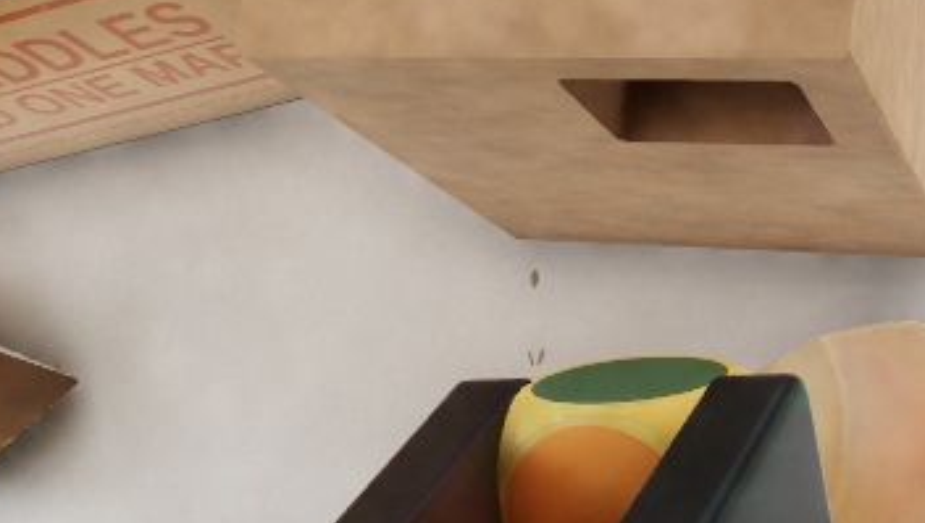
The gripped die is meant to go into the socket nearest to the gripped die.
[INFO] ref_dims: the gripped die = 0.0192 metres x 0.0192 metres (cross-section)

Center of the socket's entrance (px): (700, 113)
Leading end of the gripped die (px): (628, 378)
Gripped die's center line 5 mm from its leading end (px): (634, 436)
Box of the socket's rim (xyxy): [553, 78, 838, 146]
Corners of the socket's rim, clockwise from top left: (553, 78), (795, 80), (838, 146), (619, 141)
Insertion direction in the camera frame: [0.13, -0.99, 0.09]
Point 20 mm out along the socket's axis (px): (674, 340)
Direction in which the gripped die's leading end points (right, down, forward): [-0.13, -0.97, -0.22]
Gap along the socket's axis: 24.2 mm
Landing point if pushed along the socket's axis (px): (661, 97)
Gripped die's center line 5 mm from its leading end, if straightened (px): (621, 437)
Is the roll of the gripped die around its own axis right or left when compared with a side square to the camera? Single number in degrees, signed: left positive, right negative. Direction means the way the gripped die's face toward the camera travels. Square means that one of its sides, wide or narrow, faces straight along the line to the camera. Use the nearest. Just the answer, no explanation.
22
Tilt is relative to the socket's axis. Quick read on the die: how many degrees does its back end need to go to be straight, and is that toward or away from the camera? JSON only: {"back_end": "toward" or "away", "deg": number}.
{"back_end": "toward", "deg": 20}
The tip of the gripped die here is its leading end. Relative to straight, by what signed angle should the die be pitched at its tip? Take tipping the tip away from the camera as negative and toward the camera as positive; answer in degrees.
-20°
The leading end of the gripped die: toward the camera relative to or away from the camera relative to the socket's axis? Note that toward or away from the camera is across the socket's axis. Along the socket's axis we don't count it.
Toward
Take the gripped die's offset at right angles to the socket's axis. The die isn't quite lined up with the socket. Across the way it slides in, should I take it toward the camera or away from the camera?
away
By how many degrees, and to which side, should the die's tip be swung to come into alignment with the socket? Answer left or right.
12 degrees, right
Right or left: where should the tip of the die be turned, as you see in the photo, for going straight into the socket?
right
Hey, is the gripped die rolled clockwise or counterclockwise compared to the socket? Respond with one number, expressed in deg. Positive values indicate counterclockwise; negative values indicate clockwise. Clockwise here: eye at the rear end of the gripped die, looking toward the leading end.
5
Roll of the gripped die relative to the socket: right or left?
Left
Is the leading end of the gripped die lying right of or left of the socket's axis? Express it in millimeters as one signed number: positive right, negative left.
-3.5
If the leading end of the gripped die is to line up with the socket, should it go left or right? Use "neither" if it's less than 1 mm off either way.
Right
